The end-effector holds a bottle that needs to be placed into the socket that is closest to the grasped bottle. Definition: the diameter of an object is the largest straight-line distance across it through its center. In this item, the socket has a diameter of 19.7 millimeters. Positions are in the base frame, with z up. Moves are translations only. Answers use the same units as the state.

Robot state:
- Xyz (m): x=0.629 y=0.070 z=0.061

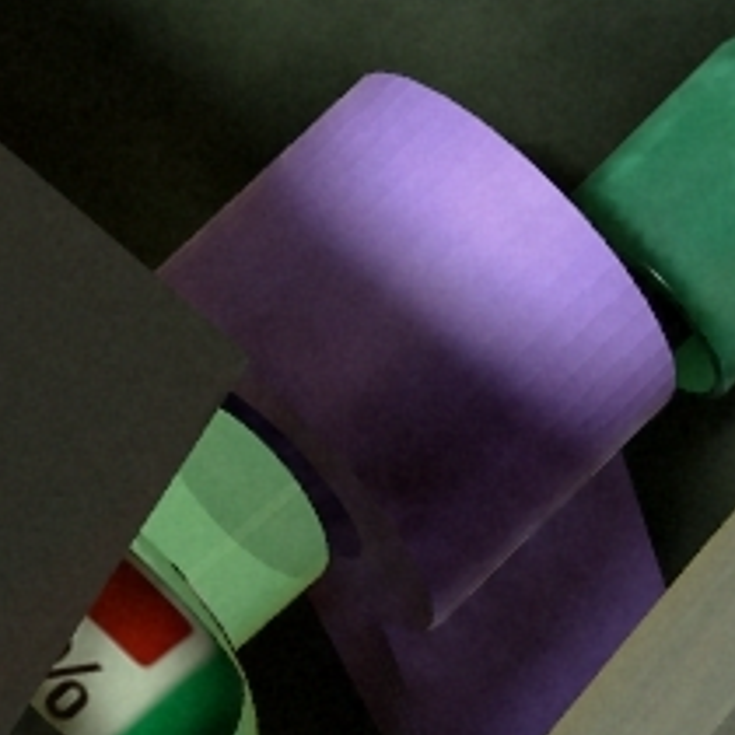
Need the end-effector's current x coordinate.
0.629 m
